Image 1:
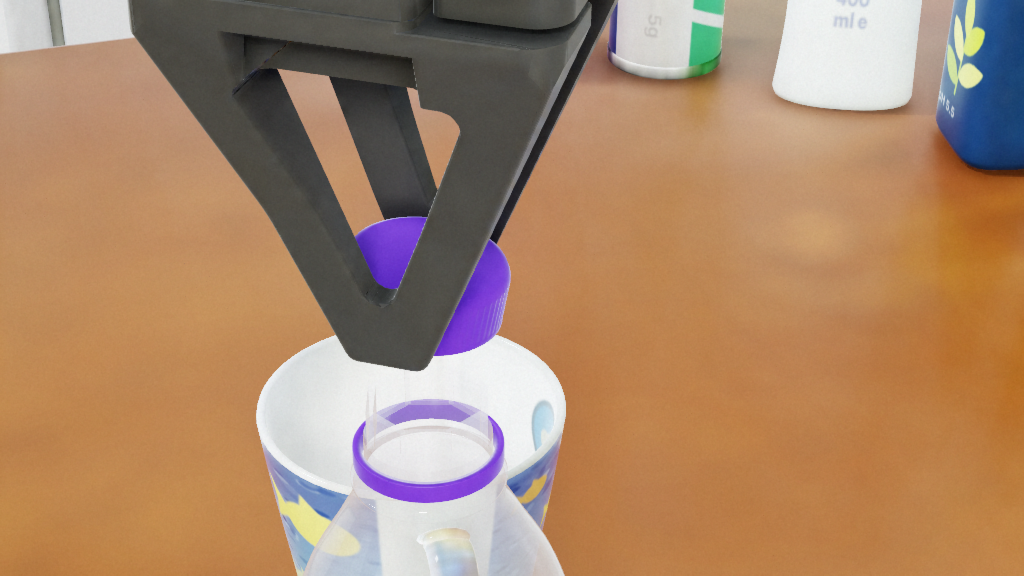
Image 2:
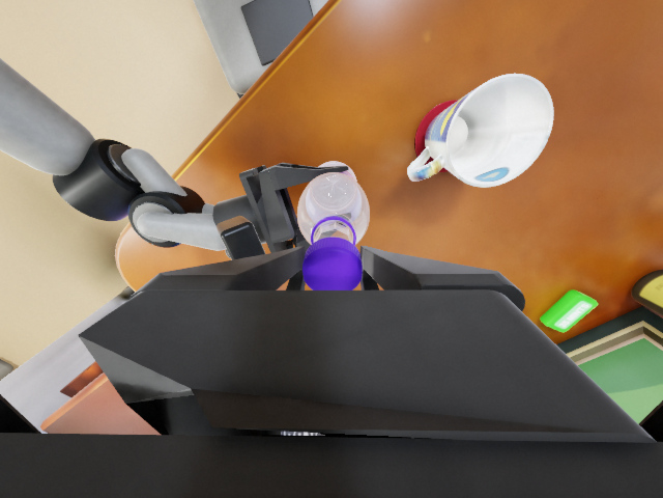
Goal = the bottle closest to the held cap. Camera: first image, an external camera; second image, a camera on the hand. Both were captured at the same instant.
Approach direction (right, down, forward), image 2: [0.01, -0.43, 0.90]
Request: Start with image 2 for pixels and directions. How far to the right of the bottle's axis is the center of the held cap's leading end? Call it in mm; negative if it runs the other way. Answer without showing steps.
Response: 0
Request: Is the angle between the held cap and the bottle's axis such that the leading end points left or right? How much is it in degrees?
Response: 0°
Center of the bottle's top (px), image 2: (333, 246)
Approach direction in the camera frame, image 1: [-0.01, 0.86, 0.51]
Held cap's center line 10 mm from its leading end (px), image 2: (332, 273)
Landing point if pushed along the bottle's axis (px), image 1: (424, 399)
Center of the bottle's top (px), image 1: (427, 398)
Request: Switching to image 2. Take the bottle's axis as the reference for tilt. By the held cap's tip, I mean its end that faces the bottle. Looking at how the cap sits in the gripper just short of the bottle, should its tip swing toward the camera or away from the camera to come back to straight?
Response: Its tip should swing 8° away from the camera.
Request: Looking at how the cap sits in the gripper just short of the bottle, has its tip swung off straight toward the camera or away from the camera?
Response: Its tip has swung 8° toward the camera.
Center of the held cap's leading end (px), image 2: (332, 261)
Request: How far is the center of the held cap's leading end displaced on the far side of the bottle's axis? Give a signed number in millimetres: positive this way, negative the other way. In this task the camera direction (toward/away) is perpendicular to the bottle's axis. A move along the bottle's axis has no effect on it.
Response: -1
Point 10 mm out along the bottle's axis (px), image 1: (426, 353)
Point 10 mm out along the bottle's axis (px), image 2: (333, 253)
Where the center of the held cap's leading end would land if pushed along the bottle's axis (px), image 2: (332, 245)
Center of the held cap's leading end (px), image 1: (421, 309)
